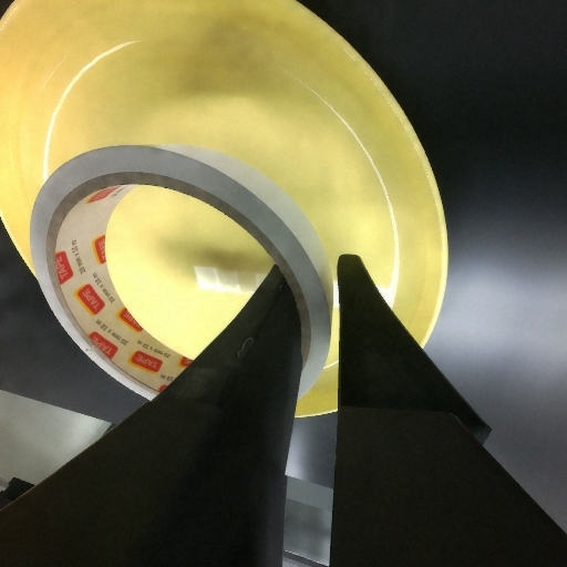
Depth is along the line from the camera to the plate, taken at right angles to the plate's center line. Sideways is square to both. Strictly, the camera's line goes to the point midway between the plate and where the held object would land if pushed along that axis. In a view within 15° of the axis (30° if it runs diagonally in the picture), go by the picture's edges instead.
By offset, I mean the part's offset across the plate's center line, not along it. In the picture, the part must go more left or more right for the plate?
More left
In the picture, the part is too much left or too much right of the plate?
Too much right
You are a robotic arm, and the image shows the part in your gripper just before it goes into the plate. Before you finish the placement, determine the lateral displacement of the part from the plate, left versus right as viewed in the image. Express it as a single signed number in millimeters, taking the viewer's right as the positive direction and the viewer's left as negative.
+2.4 mm
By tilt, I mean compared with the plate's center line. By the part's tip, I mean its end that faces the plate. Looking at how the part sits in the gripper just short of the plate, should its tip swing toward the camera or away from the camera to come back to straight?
Its tip should swing 6.0° toward the camera.
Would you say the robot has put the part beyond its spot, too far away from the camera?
No
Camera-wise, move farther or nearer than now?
Farther
